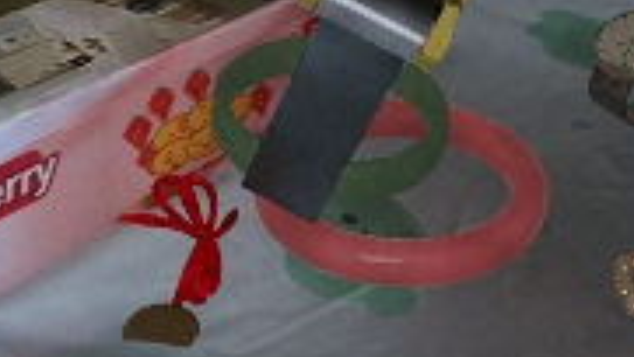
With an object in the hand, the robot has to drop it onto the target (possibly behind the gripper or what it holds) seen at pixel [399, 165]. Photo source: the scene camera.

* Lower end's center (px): (327, 130)
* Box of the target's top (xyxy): [259, 96, 541, 252]
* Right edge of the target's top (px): (542, 168)
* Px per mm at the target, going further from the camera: 1.9
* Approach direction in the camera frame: [0.02, 0.89, 0.45]
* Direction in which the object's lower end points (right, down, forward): [-0.09, 0.85, 0.52]
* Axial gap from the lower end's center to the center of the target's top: 7.4 mm
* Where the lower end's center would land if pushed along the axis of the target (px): (327, 152)
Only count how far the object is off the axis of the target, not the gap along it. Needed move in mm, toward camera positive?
6.5 mm
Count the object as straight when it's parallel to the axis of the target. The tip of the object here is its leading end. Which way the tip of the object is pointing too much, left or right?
It points too much to the left.
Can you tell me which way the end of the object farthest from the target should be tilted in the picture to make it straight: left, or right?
Left
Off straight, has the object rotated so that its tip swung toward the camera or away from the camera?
Away from the camera
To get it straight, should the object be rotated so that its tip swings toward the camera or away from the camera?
Toward the camera
